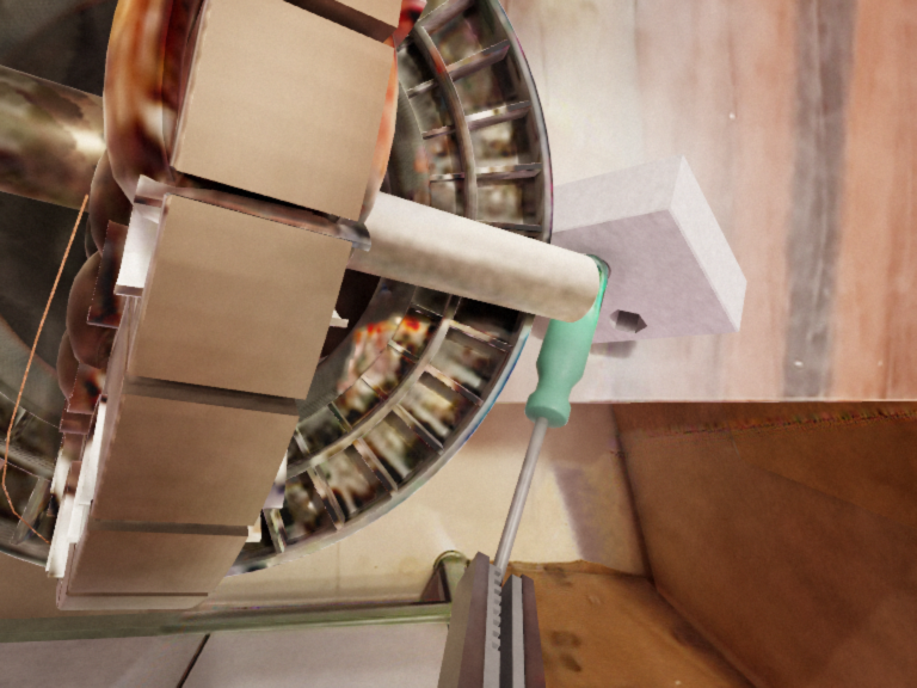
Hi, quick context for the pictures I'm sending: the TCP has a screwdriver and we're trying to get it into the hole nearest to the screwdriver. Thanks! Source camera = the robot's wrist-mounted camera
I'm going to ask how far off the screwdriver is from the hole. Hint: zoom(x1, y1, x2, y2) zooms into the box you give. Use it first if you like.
zoom(450, 170, 690, 410)
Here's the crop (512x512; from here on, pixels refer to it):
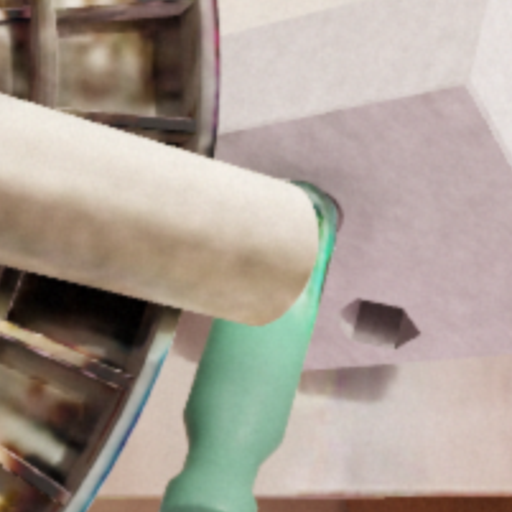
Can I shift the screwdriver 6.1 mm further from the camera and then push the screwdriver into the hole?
Not yet. Tilt the screwdriver's back end 3 degrees further from the camera, pivoting on its leading end. Then make that move, and slide it straight in.
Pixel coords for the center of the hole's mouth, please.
[295, 211]
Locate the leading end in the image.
[299, 200]
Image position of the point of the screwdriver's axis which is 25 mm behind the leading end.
[266, 314]
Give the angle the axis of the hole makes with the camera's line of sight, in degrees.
53 degrees
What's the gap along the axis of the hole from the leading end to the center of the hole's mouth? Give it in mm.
2.1 mm
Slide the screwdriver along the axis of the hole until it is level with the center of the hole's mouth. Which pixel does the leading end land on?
[302, 190]
